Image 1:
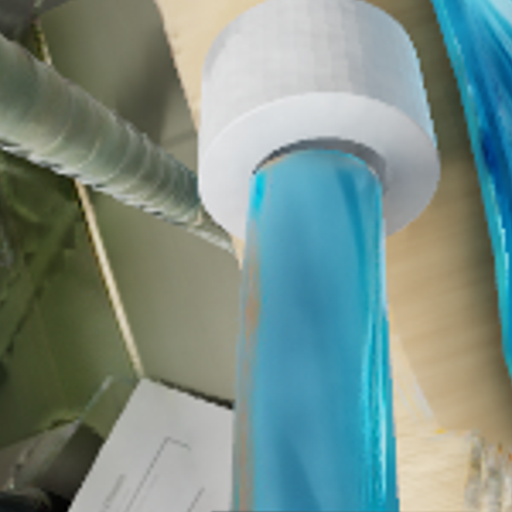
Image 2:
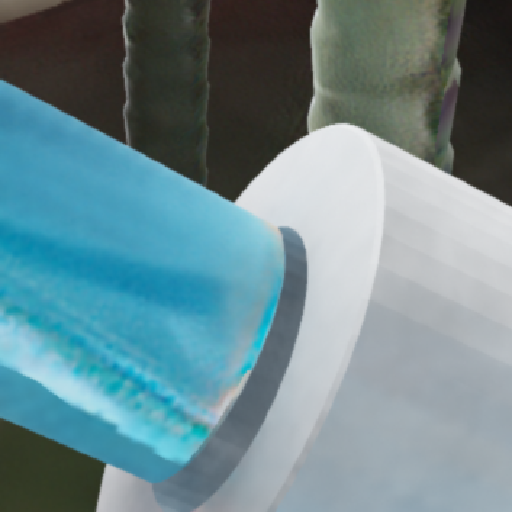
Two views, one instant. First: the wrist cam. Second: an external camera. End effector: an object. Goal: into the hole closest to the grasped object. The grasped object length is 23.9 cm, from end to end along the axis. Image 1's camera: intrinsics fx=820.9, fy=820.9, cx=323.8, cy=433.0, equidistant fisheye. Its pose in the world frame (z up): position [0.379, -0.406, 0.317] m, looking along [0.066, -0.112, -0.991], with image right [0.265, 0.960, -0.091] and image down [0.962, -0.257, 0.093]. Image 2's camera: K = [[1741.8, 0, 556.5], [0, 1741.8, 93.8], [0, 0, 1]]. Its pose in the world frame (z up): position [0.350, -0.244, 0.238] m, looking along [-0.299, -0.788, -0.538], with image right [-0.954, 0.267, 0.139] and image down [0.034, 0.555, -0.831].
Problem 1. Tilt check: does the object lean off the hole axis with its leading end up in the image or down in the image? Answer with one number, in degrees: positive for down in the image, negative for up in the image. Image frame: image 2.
1
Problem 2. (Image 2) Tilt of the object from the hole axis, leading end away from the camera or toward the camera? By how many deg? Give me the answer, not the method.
Toward, 3°
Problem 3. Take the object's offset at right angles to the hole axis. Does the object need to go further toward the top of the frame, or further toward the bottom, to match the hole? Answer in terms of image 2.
Further toward the bottom
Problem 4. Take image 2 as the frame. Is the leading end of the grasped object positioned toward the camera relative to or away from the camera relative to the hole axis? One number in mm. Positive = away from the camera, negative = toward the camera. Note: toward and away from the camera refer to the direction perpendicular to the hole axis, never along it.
1.1
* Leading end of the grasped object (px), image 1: [314, 186]
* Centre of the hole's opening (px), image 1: [320, 183]
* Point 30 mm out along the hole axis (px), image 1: [327, 265]
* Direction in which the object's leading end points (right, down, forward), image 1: [-0.01, -0.92, 0.39]
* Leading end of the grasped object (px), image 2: [220, 353]
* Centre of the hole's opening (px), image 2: [227, 366]
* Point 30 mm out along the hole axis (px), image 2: [14, 273]
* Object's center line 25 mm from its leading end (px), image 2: [45, 270]
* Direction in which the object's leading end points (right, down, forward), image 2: [0.80, 0.47, 0.37]
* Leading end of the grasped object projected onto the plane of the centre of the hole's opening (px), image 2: [228, 356]
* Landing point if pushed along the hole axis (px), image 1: [314, 183]
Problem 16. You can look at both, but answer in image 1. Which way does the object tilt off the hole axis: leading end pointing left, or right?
Right
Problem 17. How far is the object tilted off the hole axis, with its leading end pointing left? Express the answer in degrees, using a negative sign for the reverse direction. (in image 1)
-3
